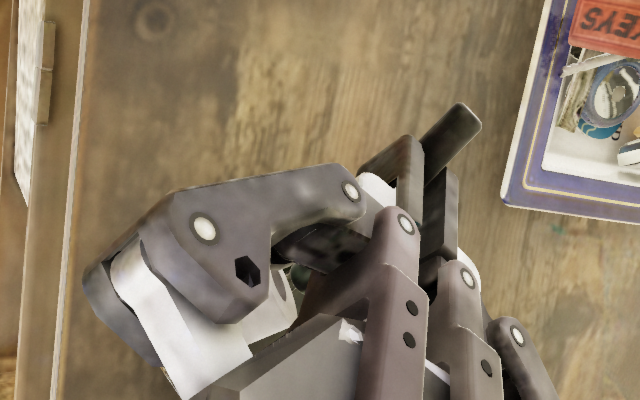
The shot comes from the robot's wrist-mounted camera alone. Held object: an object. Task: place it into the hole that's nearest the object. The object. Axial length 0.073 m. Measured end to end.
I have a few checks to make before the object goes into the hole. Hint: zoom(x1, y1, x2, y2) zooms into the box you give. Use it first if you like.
zoom(230, 240, 330, 340)
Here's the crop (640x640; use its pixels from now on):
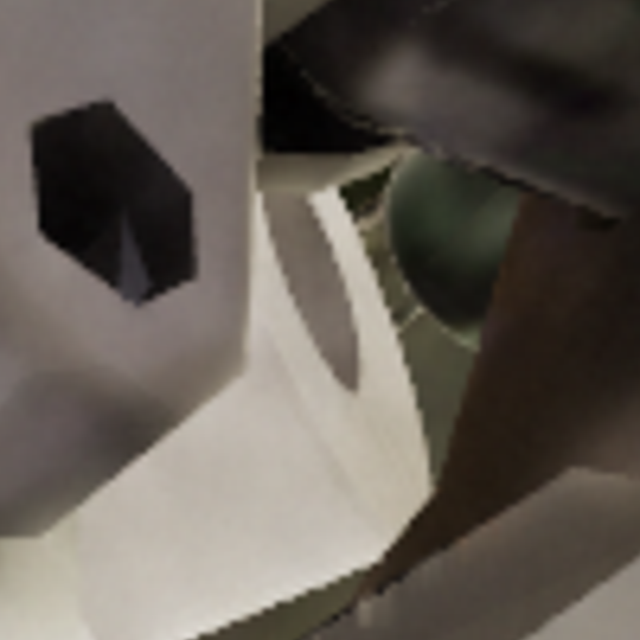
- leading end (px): (441, 278)
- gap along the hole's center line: 6.0 mm
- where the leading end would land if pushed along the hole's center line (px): (326, 326)

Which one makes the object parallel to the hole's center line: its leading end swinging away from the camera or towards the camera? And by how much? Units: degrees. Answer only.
towards, 12°

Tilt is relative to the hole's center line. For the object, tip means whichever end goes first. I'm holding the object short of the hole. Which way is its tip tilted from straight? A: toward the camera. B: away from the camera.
B
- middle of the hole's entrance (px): (310, 266)

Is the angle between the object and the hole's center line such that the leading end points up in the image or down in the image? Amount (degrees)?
down, 20°

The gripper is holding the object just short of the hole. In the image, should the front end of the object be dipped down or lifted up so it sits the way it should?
up
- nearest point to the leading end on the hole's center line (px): (424, 218)
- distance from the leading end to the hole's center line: 3.5 mm
